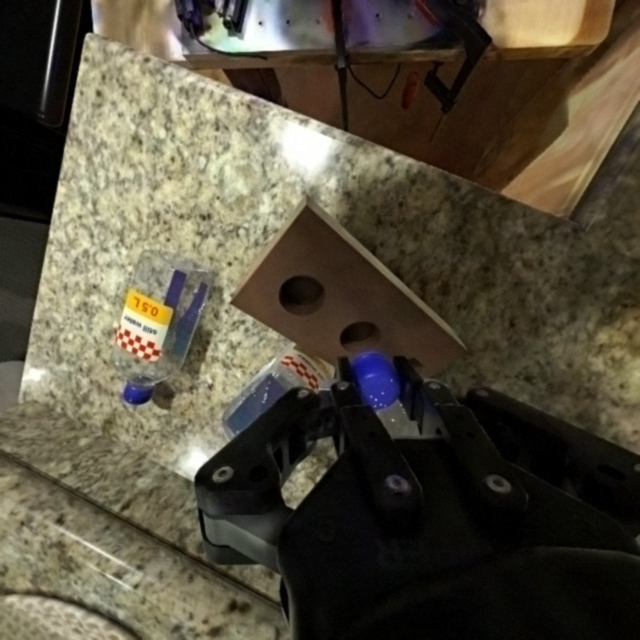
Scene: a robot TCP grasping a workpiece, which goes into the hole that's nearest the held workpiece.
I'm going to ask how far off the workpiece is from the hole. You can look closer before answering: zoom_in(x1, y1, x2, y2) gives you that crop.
zoom_in(290, 270, 460, 440)
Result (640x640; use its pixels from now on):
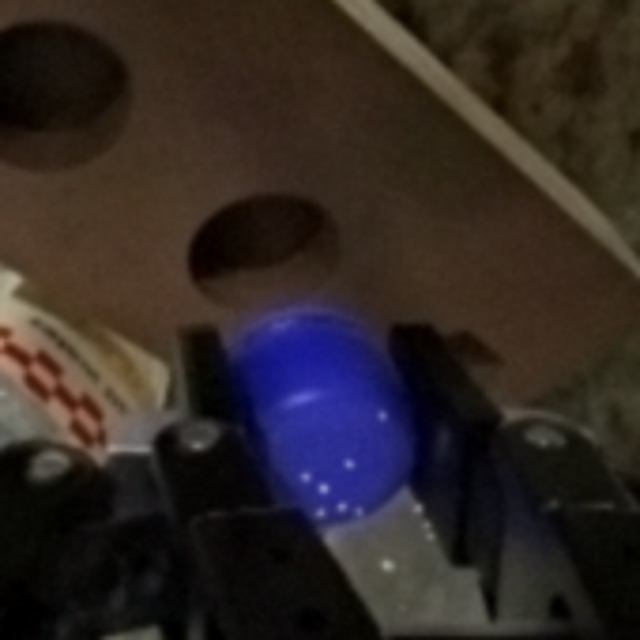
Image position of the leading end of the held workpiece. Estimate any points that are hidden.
[299, 372]
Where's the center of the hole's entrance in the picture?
[265, 256]
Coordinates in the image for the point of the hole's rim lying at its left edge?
[189, 275]
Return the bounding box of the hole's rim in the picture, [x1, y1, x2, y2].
[187, 193, 342, 313]
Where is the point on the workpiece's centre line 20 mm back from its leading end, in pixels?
[321, 455]
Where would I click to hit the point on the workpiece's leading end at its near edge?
[282, 305]
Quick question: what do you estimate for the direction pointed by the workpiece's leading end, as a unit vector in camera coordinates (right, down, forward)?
[0.00, -0.46, 0.89]
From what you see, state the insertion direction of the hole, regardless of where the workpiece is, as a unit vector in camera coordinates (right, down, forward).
[-0.04, -0.58, 0.81]
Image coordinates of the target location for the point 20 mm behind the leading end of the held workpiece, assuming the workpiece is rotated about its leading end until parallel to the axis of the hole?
[325, 467]
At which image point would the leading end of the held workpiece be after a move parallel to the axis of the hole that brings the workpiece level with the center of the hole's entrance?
[262, 234]
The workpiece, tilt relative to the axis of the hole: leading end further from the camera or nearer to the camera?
Further
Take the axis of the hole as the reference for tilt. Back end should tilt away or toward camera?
away
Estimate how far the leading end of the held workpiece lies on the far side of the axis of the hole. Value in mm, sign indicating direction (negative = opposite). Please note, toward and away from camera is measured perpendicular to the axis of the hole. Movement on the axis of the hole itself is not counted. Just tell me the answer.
-5.9
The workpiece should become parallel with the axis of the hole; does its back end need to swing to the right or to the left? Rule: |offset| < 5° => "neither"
neither
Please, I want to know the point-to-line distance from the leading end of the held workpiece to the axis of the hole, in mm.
6.0 mm
